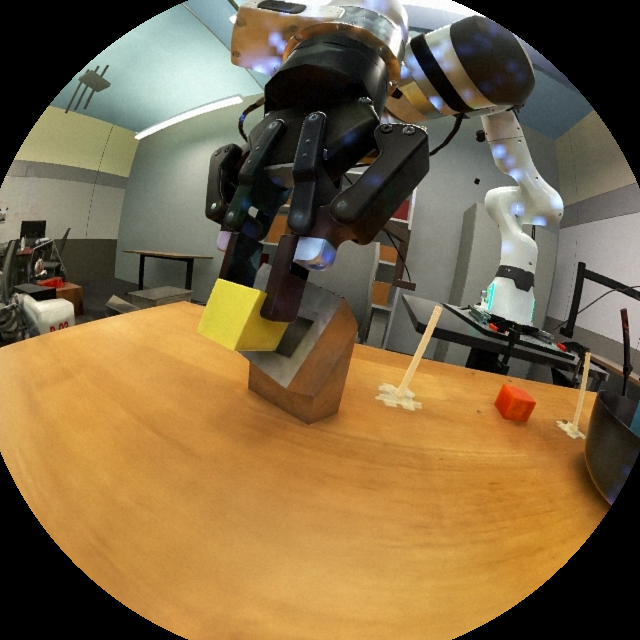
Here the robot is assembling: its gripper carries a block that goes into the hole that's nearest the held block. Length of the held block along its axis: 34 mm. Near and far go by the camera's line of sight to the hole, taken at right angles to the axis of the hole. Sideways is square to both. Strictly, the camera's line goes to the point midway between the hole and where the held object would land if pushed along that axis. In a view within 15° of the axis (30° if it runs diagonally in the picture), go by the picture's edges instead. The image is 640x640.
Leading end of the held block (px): [266, 321]
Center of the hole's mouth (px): [282, 328]
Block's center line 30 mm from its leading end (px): [229, 314]
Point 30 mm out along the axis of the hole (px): [254, 306]
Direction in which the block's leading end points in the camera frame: [0.37, 0.11, 0.92]
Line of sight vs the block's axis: 35°
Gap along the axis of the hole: 7.4 mm
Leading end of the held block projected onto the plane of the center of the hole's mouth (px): [272, 326]
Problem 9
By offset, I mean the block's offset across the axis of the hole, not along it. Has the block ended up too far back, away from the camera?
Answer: Yes
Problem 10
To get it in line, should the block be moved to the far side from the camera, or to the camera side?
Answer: To the camera side, 6.4 mm.
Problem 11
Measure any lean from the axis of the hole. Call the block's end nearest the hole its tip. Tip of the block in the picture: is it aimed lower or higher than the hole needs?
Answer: higher
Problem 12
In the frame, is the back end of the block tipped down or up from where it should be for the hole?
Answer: down
